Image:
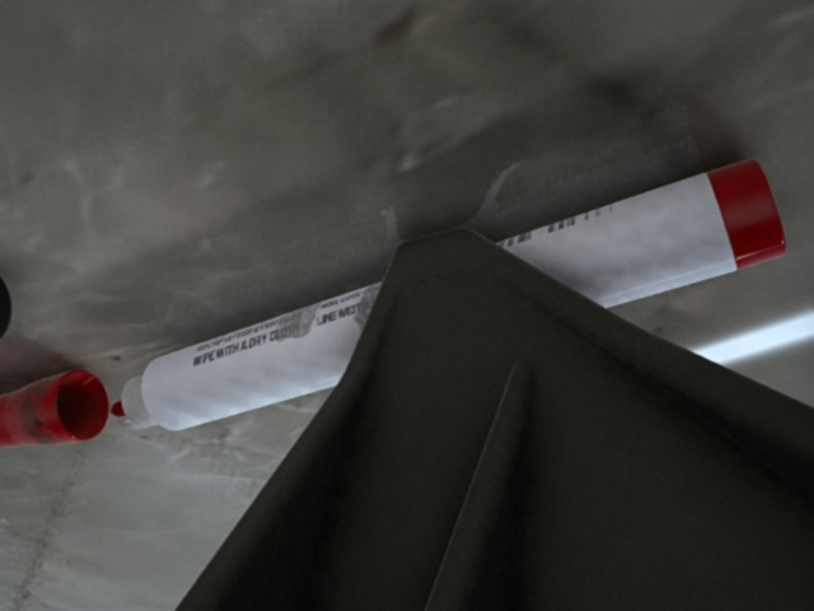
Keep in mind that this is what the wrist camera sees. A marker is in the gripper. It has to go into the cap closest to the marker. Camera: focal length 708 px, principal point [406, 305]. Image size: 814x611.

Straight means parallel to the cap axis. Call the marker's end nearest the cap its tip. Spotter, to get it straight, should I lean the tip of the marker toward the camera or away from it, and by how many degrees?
Toward the camera, 4°
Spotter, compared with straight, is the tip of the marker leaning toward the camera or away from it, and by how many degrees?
Away from the camera, 4°
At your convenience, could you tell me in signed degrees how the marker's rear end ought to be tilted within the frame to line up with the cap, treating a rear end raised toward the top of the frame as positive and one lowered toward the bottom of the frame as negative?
-4°
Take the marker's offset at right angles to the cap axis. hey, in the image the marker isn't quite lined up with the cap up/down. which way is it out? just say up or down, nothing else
down
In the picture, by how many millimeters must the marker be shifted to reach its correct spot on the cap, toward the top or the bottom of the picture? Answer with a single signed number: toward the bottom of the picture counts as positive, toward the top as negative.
-2 mm
